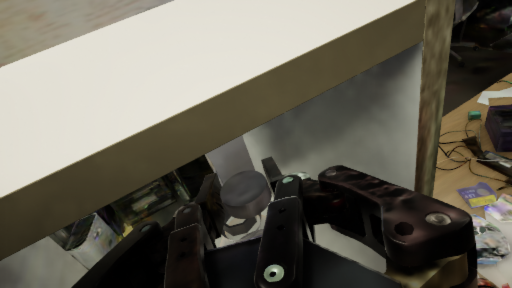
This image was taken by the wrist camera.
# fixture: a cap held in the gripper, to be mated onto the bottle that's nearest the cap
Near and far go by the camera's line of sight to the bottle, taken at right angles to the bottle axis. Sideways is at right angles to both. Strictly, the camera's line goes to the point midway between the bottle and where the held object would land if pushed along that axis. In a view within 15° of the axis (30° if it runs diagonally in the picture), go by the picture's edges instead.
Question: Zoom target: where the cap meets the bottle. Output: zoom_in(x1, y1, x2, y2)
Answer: zoom_in(200, 140, 320, 260)
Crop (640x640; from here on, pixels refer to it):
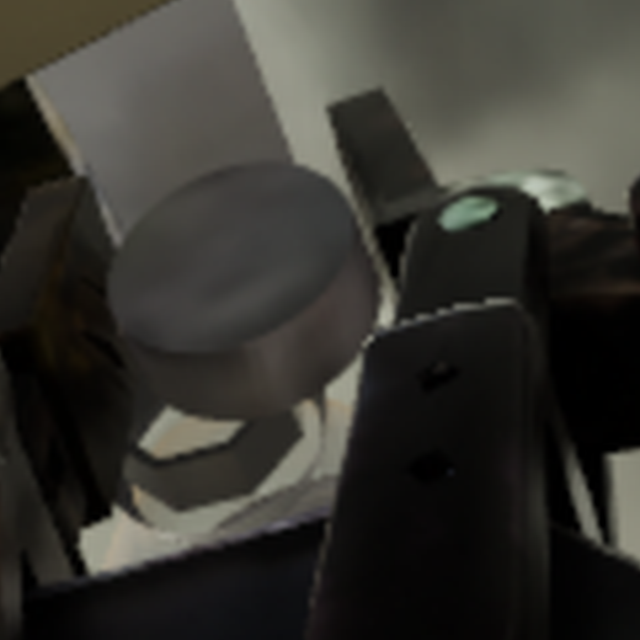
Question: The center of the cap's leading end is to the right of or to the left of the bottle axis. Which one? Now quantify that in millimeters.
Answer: 9.9 mm right
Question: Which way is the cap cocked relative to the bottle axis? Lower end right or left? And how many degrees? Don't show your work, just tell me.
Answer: 1° right
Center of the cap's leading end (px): [260, 319]
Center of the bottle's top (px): [191, 385]
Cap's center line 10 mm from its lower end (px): [231, 256]
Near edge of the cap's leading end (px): [303, 404]
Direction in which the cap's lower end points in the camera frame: [0.29, 0.78, 0.56]
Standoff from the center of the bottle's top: 6.1 mm
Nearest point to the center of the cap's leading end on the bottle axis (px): [173, 349]
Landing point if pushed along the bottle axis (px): [276, 355]
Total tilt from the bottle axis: 1°
